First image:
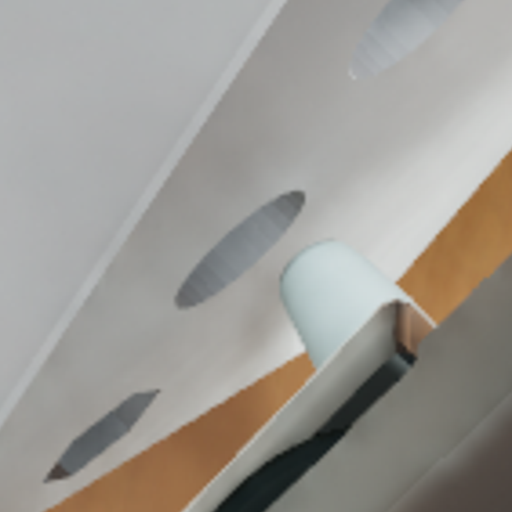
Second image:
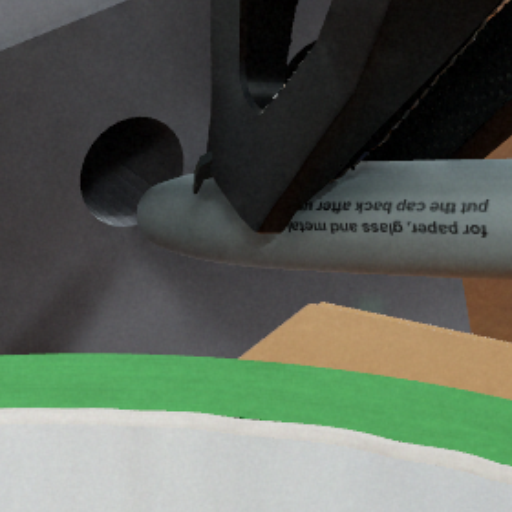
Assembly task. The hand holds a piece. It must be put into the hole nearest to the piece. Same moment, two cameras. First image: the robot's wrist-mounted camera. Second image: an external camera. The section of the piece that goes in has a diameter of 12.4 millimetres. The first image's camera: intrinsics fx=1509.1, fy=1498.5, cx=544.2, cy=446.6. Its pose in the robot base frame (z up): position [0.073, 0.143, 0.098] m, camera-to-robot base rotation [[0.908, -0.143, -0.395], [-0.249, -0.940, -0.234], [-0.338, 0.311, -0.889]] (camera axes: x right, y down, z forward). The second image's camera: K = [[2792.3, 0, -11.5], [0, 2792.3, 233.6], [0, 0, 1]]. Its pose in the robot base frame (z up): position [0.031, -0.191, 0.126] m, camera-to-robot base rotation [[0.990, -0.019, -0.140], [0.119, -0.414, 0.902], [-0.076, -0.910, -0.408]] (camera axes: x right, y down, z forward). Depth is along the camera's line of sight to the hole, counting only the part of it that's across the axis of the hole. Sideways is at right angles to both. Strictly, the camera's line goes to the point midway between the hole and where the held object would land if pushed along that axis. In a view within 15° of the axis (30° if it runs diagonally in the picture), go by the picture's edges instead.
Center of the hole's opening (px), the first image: (241, 250)
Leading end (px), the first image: (308, 262)
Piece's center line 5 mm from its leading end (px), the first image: (339, 302)
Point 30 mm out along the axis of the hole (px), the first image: (478, 502)
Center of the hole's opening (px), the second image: (132, 172)
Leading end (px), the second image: (157, 215)
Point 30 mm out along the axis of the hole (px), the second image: (247, 254)
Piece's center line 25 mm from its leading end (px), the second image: (260, 216)
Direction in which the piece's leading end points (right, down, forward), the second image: [-0.43, -0.01, 0.90]
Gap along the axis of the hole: 4 mm
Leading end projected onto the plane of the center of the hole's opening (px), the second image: (143, 204)
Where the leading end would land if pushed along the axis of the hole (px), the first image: (277, 229)

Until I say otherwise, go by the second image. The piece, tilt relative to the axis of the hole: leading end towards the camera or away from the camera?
Away

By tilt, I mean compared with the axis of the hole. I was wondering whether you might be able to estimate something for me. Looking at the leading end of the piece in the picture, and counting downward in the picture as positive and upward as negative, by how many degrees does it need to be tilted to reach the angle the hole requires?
-17°

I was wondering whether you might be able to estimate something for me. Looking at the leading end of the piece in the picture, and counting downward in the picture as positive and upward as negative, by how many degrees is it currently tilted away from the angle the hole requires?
+17°

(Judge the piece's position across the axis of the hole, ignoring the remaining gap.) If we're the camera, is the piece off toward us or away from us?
away from us

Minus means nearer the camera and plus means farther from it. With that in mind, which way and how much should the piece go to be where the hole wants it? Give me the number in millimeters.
-4 mm
